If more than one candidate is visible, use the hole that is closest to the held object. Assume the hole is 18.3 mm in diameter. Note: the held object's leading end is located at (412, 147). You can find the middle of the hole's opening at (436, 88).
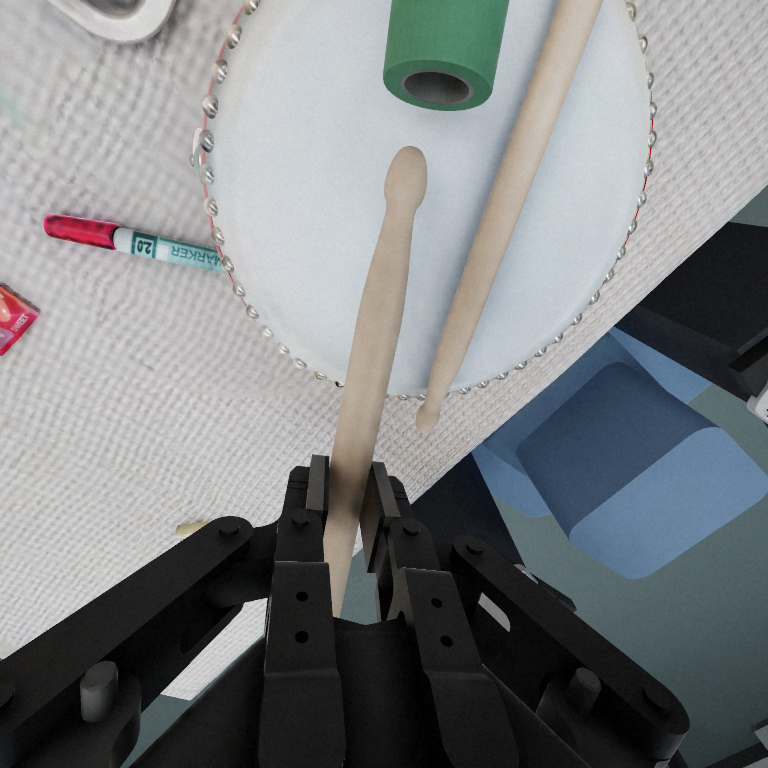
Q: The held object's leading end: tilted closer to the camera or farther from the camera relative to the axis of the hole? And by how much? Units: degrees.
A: 1 degree farther

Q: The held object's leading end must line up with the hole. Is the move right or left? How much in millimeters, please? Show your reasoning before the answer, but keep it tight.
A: Leading end at (412, 147), hole at (436, 88)
Gap along the axis ≈ 13.1 mm
Pushed straight in, it lands at (420, 98)
Its miss has a component of 14.9 px left
Scale that way ≈ 3.46 px/mm
Offset = 14.9 / 3.46 = 4.3 mm
Answer: 4.3 mm right

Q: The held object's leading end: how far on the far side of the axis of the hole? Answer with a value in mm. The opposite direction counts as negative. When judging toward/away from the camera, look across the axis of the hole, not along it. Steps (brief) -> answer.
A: Leading end at (412, 147), hole at (436, 88)
Gap along the axis ≈ 13.1 mm
Pushed straight in, it lands at (420, 98)
Its miss has a component of 12.3 px farther from the camera
Scale that way ≈ 1.52 px/mm
Offset = 12.3 / 1.52 = 8.1 mm
Answer: +8.1

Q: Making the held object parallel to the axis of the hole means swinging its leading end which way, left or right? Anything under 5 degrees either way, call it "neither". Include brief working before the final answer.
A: Leading end at (412, 147)
50 mm back along its center line: (381, 309)
If it were straight, that would be at (389, 310)
The difference has a component of 7.6 px left
At about 2.93 px/mm, that's 7.6 / 2.93 = 2.6 mm
Its rear end leans asin(2.6 / 50) = 3° that way, so its leading end points right
Answer: neither

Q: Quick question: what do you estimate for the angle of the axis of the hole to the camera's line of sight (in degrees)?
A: 69

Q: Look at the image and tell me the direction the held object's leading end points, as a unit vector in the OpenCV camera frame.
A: [0.19, -0.95, -0.26]
